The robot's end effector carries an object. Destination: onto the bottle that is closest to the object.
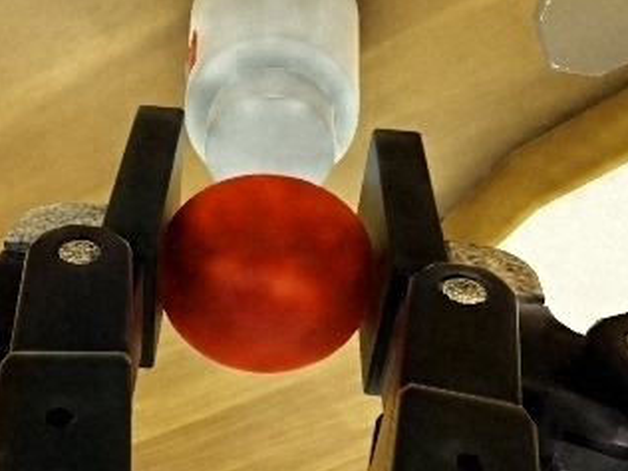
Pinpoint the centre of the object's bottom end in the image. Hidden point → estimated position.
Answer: (265,263)

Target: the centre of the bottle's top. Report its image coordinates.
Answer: (269,155)

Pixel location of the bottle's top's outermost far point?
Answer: (267,209)

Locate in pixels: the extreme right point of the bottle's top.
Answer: (336,156)

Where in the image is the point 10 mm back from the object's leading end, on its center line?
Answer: (262,308)

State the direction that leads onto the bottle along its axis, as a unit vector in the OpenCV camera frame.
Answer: [0.08, -0.65, 0.76]

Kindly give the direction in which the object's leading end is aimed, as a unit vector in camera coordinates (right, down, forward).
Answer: [0.10, -0.61, 0.79]

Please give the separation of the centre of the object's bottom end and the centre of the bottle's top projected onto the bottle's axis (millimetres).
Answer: 31.7

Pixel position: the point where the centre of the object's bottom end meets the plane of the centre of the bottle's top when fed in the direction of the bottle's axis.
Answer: (269,141)

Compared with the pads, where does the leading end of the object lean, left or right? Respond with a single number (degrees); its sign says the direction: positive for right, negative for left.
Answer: 0

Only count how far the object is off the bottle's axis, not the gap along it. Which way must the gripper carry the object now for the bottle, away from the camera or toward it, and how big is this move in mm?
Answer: Away from the camera, 2.6 mm.

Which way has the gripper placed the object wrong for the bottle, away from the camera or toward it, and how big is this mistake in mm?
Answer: Toward the camera, 2.6 mm.

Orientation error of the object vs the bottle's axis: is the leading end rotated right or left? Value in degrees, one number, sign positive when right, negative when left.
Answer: 1

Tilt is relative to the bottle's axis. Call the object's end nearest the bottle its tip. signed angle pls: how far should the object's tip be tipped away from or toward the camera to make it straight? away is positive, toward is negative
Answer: -3°

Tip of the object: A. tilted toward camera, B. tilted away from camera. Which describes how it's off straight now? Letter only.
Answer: B

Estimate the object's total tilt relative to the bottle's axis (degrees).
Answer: 3
